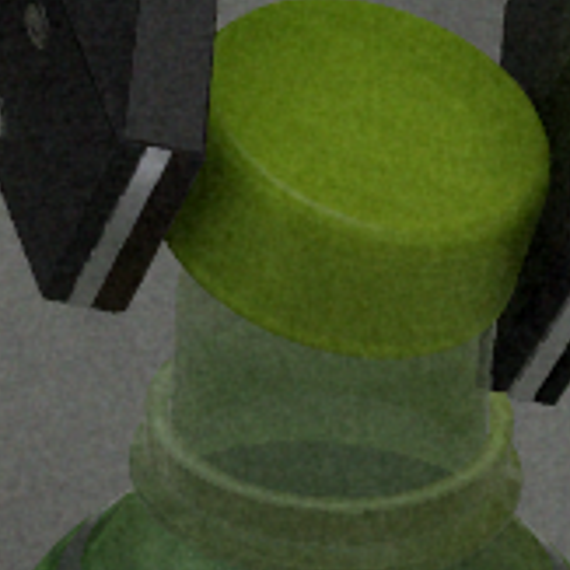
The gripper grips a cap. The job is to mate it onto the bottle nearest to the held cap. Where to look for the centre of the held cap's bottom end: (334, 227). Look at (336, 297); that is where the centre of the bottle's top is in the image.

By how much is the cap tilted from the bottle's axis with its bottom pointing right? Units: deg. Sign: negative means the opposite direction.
-12.8
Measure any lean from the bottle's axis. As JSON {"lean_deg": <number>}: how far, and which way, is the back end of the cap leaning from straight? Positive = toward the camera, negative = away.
{"lean_deg": 9.9}
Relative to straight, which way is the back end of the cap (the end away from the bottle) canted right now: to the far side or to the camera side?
Camera side
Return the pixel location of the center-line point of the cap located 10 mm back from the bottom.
(368, 134)
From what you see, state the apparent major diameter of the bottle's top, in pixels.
322 px
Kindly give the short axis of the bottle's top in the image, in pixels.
166 px
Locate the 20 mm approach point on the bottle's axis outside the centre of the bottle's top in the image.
(350, 78)
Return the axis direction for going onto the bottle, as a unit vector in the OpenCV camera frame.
[-0.05, 0.88, 0.48]
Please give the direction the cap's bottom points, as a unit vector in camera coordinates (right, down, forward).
[-0.26, 0.75, 0.61]
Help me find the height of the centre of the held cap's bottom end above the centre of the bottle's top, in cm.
0.65 cm
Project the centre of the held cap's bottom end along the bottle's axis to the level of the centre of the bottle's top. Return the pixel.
(329, 297)
